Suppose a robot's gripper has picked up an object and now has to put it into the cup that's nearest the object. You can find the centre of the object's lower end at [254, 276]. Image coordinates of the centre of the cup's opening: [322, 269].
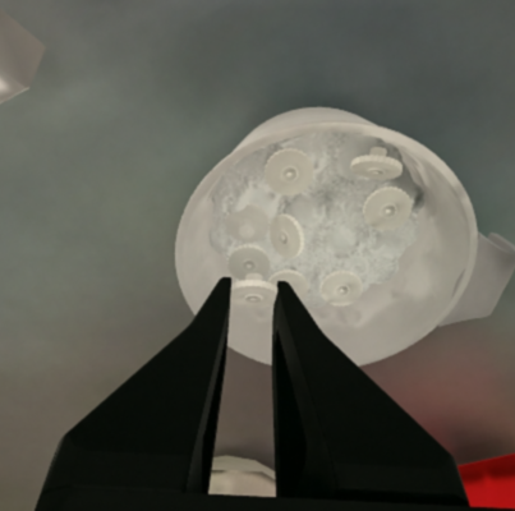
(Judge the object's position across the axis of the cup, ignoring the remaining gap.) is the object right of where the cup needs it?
no

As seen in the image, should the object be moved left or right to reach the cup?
Right

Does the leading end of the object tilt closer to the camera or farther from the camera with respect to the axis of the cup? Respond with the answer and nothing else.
Closer

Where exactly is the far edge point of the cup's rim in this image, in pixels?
[322, 367]

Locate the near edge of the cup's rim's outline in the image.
[323, 132]

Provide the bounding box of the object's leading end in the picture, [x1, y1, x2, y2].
[245, 272, 262, 280]

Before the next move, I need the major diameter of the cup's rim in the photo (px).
288 px

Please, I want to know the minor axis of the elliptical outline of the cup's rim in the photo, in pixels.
233 px

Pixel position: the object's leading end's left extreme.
[245, 276]

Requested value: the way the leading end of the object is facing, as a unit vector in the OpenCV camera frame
[0.04, -0.86, 0.50]

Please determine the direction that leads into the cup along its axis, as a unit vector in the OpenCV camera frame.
[0.03, -0.56, 0.83]

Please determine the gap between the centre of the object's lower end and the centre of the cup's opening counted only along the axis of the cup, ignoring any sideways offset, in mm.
4.0 mm

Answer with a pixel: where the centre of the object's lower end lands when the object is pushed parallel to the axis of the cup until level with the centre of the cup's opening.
[254, 269]

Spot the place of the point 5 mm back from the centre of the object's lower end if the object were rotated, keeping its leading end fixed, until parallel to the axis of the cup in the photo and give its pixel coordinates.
[253, 286]

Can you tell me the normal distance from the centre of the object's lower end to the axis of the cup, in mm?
21.5 mm
